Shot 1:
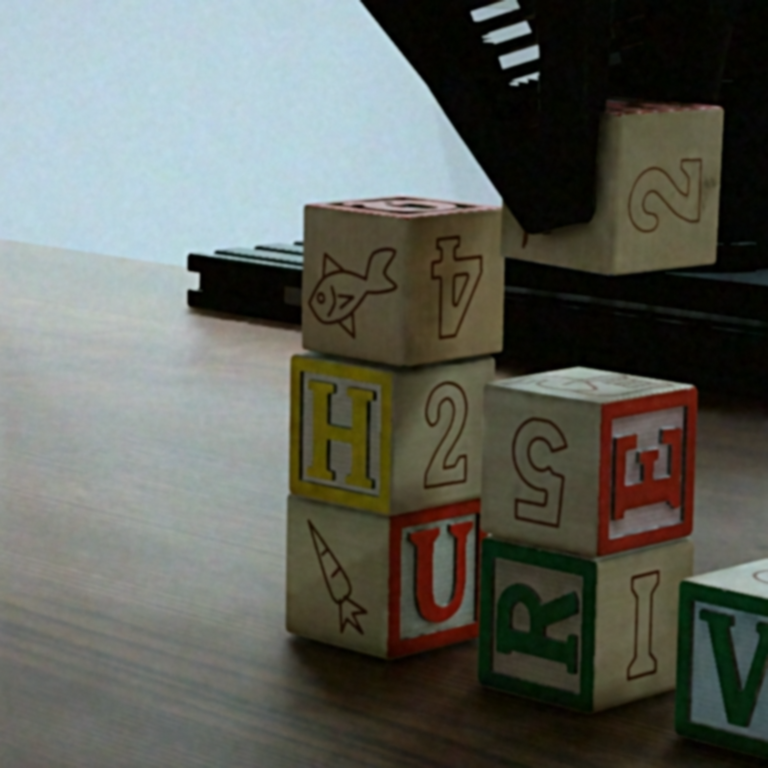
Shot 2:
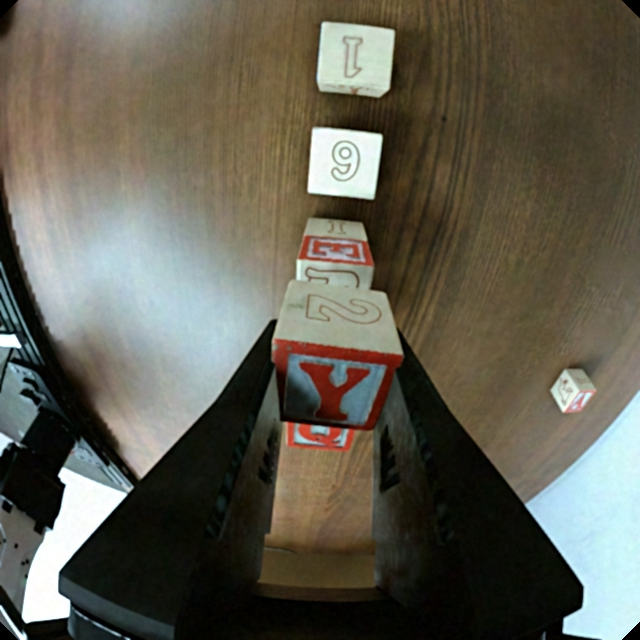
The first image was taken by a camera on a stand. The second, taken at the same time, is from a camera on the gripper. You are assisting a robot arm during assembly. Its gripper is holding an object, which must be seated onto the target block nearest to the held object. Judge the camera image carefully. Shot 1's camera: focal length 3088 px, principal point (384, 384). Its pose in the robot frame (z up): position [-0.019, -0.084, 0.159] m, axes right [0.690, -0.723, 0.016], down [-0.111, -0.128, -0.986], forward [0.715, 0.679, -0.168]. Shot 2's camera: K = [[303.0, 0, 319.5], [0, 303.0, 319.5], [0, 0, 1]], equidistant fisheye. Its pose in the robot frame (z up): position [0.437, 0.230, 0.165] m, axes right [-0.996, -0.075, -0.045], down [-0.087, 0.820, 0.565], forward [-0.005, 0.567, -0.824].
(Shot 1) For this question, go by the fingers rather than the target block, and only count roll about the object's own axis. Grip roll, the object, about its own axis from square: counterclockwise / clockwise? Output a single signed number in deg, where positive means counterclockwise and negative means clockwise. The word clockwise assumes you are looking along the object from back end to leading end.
-5

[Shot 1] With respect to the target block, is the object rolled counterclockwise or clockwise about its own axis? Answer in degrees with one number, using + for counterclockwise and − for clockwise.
-3

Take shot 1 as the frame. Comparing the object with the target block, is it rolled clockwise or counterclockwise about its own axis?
Clockwise

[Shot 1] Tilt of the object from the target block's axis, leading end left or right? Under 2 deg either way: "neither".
neither

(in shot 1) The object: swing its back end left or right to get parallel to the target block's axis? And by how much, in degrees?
Left, 1 deg

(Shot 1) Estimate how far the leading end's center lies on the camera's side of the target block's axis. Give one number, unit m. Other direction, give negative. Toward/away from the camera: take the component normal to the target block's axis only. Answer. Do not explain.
0.0018

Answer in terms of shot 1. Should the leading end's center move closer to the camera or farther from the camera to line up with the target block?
Farther

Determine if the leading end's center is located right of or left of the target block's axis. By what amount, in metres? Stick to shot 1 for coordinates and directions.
Right, 0.0026 m

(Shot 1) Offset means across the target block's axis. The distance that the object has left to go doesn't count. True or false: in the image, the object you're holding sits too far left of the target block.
False
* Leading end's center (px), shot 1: (607, 260)
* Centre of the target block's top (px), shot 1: (590, 383)
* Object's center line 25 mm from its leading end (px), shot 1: (613, 129)
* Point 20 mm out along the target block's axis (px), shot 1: (593, 280)
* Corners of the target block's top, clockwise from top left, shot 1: (480, 382), (579, 365), (700, 385), (602, 402)
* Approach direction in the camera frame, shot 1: [-0.02, 0.99, 0.17]
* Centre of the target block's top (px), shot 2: (332, 296)
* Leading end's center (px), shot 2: (331, 325)
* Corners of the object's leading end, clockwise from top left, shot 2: (289, 277), (387, 292), (366, 364), (283, 354)
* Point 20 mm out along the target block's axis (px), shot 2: (331, 325)
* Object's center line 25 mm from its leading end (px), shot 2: (330, 379)
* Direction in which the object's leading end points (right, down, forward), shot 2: [0.04, -0.55, 0.84]
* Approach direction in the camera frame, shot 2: [0.05, -0.57, 0.82]
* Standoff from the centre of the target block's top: 0.0241 m
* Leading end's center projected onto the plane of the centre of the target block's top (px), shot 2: (332, 289)
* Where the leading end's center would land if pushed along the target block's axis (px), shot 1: (603, 385)
